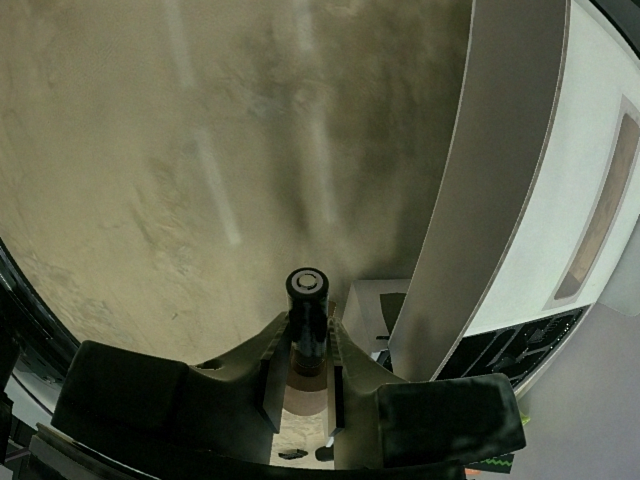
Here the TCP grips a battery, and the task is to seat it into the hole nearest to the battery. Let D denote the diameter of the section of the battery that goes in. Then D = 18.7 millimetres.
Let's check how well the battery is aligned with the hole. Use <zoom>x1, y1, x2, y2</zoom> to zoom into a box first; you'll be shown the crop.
<zoom>250, 220, 410, 380</zoom>
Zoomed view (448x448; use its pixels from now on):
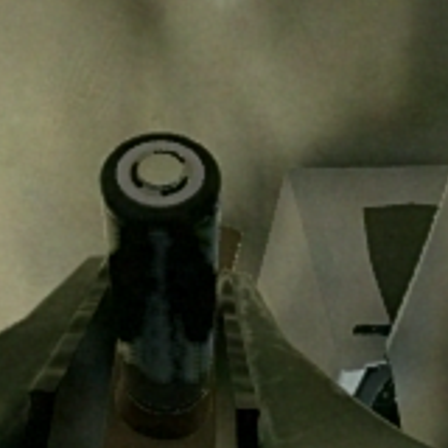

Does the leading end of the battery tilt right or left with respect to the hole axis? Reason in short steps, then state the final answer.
Leading end at (166, 378)
50 mm back along its center line: (163, 234)
If it were straight, that would be at (193, 215)
The difference has a component of 26.7 px left
At about 6.07 px/mm, that's 26.7 / 6.07 = 4.4 mm
Its back end leans asin(4.4 / 50) = 5° that way, so its leading end points right
So: Right

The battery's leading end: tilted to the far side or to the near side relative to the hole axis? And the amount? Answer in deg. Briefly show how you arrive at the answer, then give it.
Leading end at (166, 378)
50 mm back along its center line: (163, 234)
If it were straight, that would be at (193, 215)
The difference has a component of 22.5 px to the near side
At about 4.3 px/mm, that's 22.5 / 4.3 = 5.2 mm
Its back end leans asin(5.2 / 50) = 6° that way, so its leading end points to the far side
So: Far side, 6°

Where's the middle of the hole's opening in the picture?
(164, 397)

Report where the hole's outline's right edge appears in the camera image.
(213, 405)

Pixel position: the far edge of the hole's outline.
(170, 358)

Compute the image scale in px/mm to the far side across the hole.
3.7

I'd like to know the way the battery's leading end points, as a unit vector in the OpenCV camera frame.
[-0.02, 0.78, 0.63]

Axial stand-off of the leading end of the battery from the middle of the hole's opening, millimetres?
8.7 mm

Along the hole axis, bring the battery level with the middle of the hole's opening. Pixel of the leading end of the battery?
(162, 399)

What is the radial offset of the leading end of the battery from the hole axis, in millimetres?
0.4 mm
